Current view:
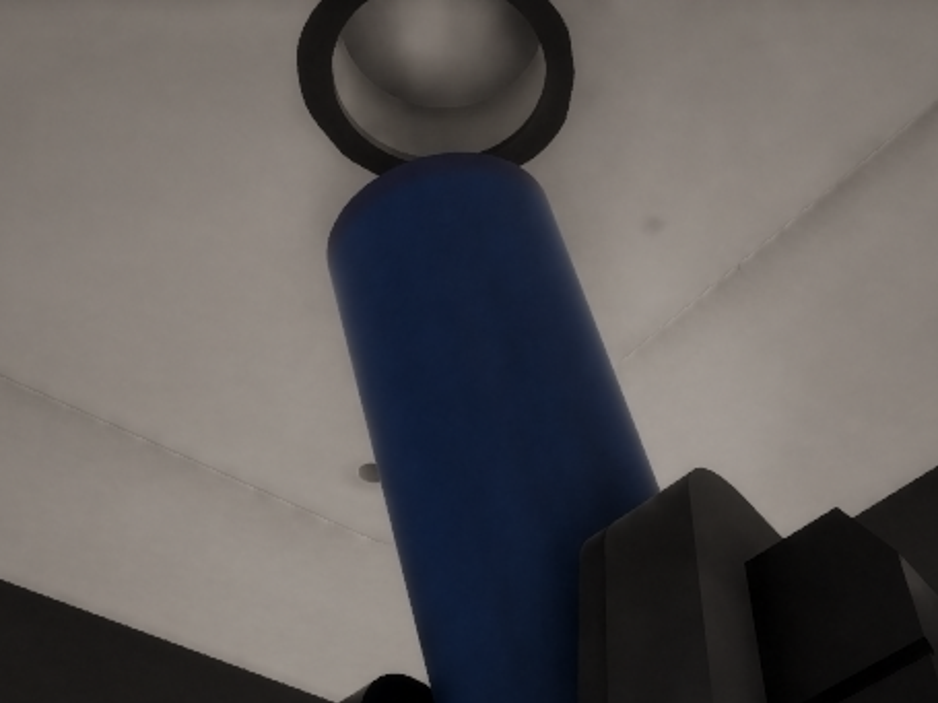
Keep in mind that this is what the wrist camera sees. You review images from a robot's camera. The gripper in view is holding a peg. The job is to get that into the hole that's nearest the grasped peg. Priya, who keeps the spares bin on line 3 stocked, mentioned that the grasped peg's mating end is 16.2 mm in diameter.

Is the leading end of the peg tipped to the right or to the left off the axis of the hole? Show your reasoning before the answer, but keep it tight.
Leading end at (438, 238)
30 mm back along its center line: (549, 598)
If it were straight, that would be at (424, 590)
The difference has a component of 126.3 px to the right
At about 17.48 px/mm, that's 126.3 / 17.48 = 7.2 mm
Its back end leans asin(7.2 / 30) = 14° that way, so its leading end points to the left
Answer: Left
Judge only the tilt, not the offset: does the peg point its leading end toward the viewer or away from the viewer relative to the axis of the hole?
Toward
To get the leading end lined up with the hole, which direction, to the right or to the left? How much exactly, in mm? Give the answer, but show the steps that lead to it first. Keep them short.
Leading end at (438, 238), hole at (438, 77)
Gap along the axis ≈ 19.6 mm
Pushed straight in, it lands at (445, 75)
Its miss has a component of 6.5 px to the right
Scale that way ≈ 12.54 px/mm
Offset = 6.5 / 12.54 = 0.5 mm
Answer: 0.5 mm left
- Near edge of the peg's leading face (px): (444, 147)
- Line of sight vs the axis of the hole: 34°
